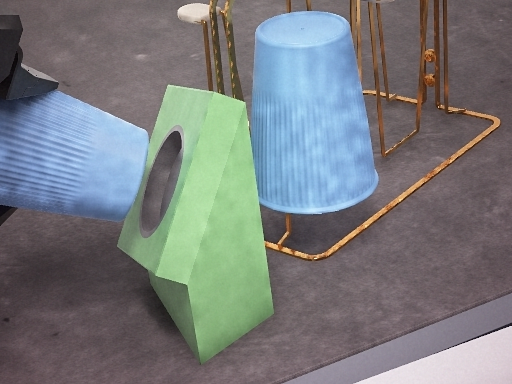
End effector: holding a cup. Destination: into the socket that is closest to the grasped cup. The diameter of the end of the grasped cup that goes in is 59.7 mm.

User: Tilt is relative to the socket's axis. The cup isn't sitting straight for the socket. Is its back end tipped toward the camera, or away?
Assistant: Away

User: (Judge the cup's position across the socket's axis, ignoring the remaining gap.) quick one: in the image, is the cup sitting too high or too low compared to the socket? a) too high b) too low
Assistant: b

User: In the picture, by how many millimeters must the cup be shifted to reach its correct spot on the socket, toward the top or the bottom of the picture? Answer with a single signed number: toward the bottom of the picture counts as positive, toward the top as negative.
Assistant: -2 mm
